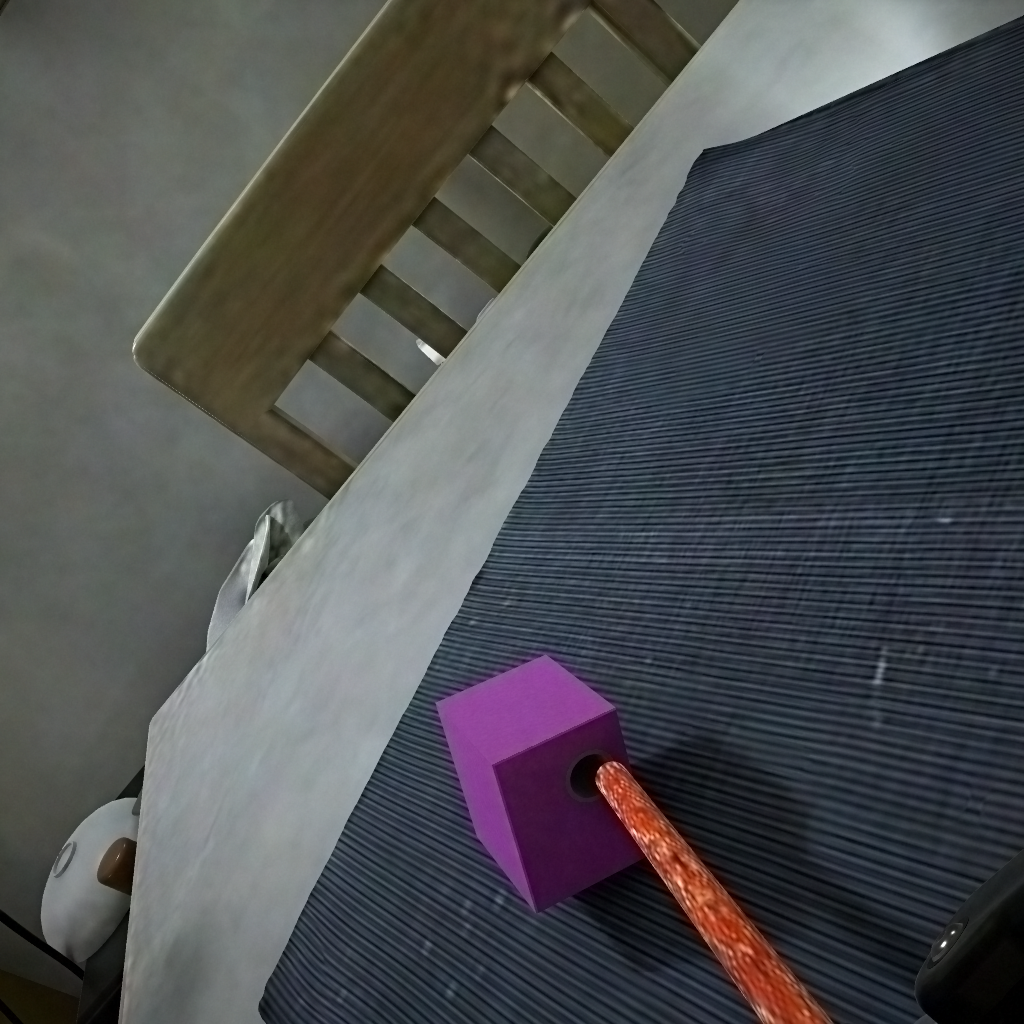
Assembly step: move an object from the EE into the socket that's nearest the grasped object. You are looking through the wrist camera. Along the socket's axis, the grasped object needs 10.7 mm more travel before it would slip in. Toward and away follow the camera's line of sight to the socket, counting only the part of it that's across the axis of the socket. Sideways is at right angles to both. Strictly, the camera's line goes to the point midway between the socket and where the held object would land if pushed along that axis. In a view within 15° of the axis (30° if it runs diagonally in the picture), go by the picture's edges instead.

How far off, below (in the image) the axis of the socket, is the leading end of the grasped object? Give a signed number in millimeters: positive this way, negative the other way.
-3.3
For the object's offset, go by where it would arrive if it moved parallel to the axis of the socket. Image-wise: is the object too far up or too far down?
Too far up
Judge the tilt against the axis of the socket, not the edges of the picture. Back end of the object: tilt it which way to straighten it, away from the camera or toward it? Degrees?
Away from the camera, 15°
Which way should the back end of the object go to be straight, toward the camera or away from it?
Away from the camera, by 15°.
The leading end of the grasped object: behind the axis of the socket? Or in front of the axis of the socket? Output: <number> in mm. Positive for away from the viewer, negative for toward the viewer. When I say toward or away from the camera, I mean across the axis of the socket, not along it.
-3.1
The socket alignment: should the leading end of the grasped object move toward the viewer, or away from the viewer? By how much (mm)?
Away, 3.1 mm
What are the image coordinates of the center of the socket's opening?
(591, 776)
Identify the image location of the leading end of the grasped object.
(611, 777)
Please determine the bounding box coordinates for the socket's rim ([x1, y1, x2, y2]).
[570, 754, 611, 797]
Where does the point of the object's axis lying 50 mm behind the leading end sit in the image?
(670, 854)
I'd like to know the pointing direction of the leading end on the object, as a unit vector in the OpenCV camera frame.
[-0.16, -0.09, 0.98]
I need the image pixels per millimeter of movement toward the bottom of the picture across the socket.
3.8
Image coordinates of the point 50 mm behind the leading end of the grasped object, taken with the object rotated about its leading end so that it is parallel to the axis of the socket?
(721, 874)
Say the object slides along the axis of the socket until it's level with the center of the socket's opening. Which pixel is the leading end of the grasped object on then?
(592, 760)
